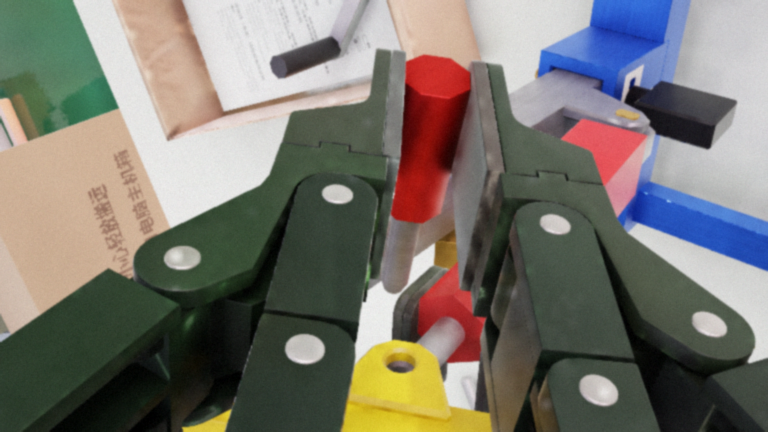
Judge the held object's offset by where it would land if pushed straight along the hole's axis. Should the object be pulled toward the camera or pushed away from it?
pulled
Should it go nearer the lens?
Yes
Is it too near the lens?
No
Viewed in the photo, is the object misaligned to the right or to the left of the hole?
Left
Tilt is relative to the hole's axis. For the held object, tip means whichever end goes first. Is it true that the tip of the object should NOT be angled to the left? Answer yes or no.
yes
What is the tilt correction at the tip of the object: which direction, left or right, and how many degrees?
Right, 5.7°
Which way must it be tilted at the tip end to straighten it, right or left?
right
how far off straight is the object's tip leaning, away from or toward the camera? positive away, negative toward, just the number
+14.3°
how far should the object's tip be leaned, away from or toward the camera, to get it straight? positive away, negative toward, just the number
-14.3°
